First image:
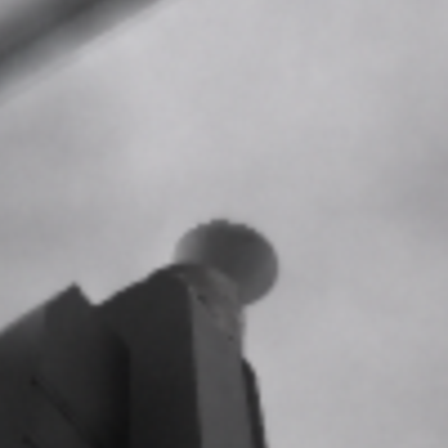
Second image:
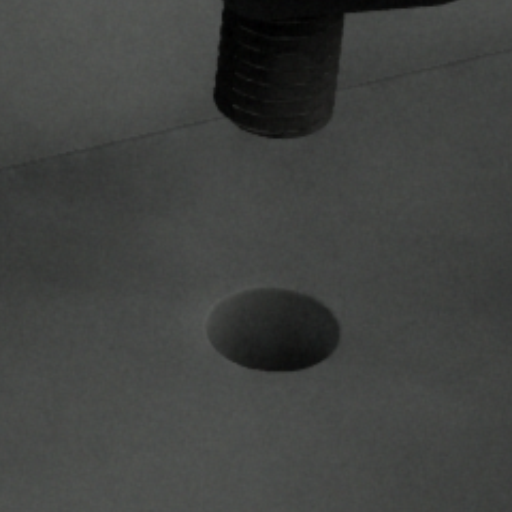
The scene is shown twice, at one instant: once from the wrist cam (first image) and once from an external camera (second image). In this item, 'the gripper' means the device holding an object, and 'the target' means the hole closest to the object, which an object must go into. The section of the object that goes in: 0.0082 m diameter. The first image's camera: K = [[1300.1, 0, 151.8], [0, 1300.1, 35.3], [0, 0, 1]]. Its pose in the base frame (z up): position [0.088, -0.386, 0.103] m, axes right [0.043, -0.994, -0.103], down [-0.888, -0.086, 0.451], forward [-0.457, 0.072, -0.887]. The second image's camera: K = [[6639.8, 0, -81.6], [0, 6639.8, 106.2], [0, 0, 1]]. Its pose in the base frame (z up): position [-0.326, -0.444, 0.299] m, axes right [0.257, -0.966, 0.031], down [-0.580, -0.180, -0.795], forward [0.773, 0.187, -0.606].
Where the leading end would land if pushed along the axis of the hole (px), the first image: [201, 200]
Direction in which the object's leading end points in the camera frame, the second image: [-0.06, 0.81, 0.58]
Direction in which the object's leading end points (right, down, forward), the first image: [0.08, -0.42, 0.90]
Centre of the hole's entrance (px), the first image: [223, 266]
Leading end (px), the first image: [188, 307]
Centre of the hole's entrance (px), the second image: [272, 328]
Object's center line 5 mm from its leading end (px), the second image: [279, 45]

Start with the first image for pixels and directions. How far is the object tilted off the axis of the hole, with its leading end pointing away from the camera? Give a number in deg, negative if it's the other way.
1.8
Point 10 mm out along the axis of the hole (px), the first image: [216, 344]
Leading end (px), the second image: [273, 105]
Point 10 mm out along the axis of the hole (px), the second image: [281, 212]
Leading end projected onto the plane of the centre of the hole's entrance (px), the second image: [260, 265]

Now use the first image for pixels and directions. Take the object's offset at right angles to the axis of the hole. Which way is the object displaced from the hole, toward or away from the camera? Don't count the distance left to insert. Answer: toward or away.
toward

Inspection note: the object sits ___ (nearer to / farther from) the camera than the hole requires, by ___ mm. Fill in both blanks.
Nearer to, 6.4 mm
